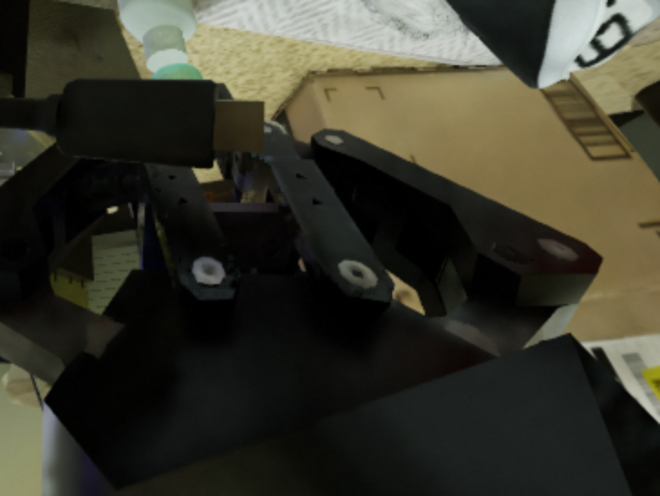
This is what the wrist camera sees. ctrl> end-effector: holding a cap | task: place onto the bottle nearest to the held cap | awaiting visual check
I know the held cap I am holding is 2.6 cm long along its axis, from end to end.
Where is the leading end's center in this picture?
x=175, y=82
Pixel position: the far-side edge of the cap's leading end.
x=179, y=100
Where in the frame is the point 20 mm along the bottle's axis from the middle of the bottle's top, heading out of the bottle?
x=175, y=103
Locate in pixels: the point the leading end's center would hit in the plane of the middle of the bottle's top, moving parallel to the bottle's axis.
x=173, y=72
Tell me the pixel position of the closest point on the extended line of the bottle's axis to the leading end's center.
x=169, y=72
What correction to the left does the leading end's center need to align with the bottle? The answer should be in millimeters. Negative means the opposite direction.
1.9
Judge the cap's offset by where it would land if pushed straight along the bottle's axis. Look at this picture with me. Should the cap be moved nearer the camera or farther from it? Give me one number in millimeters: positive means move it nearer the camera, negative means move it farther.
+8.5 mm
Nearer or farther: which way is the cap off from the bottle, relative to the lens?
Farther
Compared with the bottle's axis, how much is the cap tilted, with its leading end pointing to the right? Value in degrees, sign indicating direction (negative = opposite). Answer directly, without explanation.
0
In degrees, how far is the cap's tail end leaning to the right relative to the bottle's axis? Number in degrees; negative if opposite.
0
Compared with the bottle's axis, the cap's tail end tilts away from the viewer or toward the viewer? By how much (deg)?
toward, 14°
